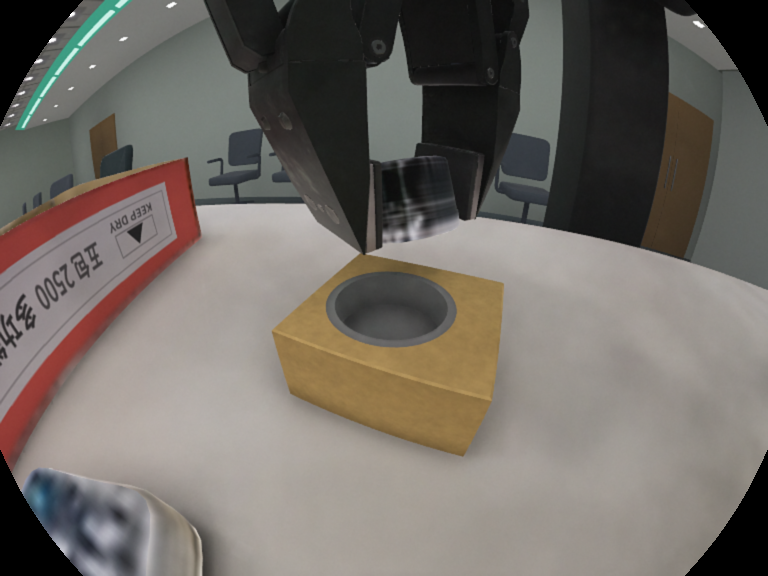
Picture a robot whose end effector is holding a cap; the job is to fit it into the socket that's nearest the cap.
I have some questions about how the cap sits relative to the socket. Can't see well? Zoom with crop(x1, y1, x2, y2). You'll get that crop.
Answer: crop(210, 110, 510, 410)
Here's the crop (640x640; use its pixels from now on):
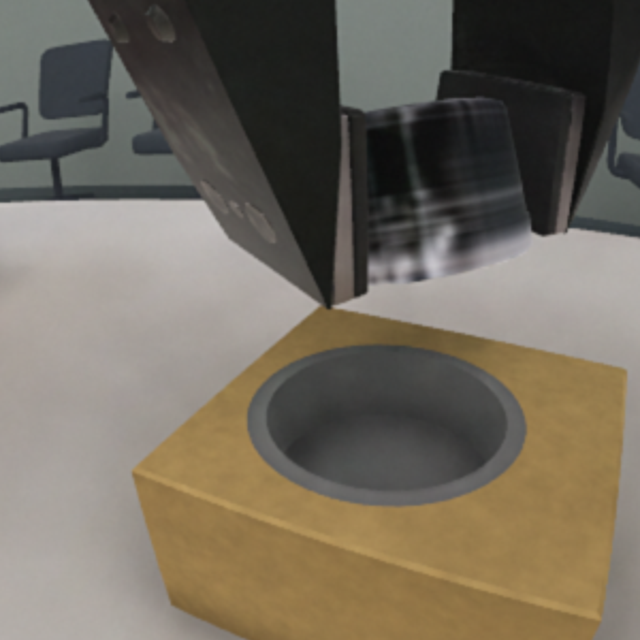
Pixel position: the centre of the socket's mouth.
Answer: (386, 410)
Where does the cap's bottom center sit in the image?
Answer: (418, 259)
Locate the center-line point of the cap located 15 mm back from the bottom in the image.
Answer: (400, 153)
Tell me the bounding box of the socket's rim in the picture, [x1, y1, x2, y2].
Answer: [266, 352, 506, 490]
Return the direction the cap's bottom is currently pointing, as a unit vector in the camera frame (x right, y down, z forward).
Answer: [0.18, 0.93, 0.33]
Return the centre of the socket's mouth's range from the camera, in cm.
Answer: 8.4 cm
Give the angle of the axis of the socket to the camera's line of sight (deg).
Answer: 56
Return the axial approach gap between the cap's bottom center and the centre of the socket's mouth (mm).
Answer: 17.8
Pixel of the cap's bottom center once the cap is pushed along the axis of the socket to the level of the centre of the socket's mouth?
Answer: (411, 370)
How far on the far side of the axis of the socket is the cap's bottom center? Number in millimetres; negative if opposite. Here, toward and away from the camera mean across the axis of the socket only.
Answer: 11.3
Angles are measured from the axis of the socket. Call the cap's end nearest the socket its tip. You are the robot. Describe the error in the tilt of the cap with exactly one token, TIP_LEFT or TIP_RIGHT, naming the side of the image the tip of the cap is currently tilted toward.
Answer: TIP_RIGHT
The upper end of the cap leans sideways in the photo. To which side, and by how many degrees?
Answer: Left, 12°
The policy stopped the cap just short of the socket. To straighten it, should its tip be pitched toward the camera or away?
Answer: Its tip should be pitched away from the camera.
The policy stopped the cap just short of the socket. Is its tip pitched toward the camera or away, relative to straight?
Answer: Its tip is pitched toward the camera.
